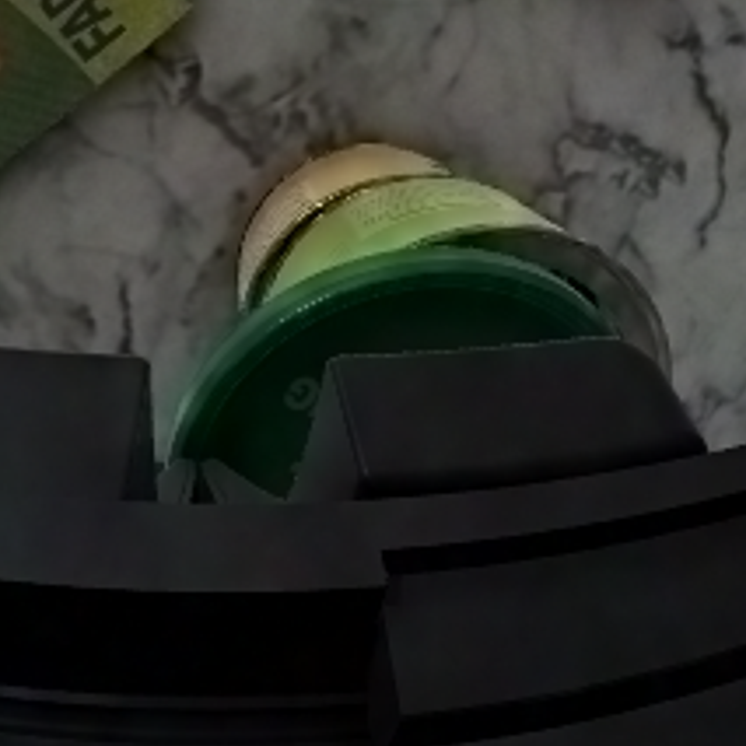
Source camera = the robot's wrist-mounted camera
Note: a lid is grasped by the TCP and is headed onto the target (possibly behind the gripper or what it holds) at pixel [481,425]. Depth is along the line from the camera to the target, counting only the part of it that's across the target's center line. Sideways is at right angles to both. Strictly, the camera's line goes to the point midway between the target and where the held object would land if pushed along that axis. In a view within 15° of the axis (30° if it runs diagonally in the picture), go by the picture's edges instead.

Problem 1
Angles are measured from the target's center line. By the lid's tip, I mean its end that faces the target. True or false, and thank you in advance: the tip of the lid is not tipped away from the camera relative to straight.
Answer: True
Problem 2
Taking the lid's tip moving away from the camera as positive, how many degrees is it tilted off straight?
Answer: -3°
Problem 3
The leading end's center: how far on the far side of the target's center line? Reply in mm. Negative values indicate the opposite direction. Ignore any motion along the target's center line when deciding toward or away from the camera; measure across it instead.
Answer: -8.0
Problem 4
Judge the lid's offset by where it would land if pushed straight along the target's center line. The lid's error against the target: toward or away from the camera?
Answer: Toward
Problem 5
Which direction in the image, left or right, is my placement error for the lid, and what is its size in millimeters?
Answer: Left, 15.5 mm
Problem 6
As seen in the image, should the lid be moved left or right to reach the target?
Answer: Right
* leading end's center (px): [410, 465]
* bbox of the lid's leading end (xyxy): [166, 246, 631, 638]
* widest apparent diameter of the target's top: 424 px
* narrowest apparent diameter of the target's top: 343 px
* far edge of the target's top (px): [553, 562]
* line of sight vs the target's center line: 30°
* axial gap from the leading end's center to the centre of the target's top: 14.8 mm
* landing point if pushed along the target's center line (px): [396, 432]
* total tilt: 3°
